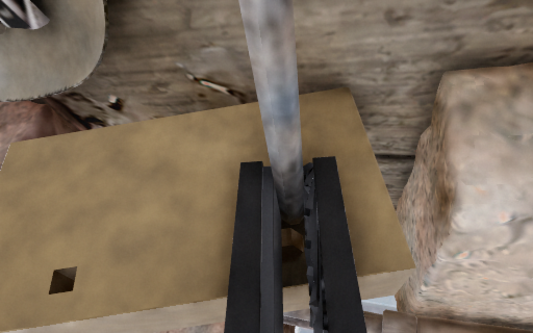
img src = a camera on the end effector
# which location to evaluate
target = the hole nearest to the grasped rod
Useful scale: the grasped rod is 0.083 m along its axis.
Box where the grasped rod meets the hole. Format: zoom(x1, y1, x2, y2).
zoom(230, 170, 360, 300)
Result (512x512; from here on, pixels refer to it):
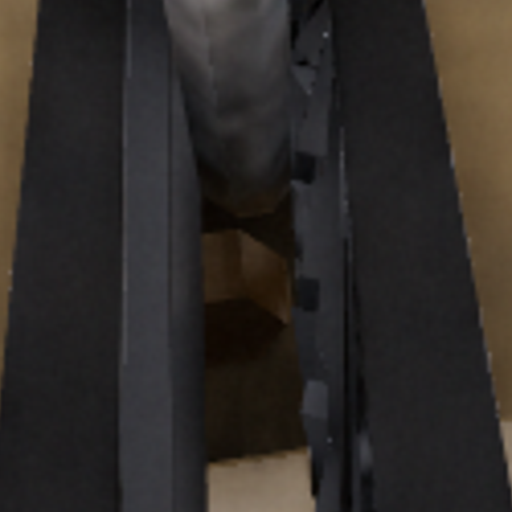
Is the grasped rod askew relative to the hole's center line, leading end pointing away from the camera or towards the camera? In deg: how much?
Towards, 0.9°
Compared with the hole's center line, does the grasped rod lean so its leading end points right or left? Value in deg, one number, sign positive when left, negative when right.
-0.8
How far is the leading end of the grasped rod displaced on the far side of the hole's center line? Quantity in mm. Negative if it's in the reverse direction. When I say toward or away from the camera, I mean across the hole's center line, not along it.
8.9
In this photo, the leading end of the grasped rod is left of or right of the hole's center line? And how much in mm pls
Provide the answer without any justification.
Right, 3.6 mm
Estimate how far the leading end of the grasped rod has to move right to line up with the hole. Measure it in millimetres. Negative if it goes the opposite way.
-3.6
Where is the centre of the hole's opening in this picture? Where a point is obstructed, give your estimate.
[221, 296]
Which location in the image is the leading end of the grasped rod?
[247, 176]
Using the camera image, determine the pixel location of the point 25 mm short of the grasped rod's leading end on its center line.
[227, 21]
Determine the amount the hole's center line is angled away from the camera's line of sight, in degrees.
21.2°
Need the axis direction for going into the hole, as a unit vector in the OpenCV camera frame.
[0.11, 0.55, 0.83]
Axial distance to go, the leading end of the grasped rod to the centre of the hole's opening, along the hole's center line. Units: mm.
4.5 mm
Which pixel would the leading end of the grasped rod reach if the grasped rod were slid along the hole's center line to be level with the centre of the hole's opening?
[249, 198]
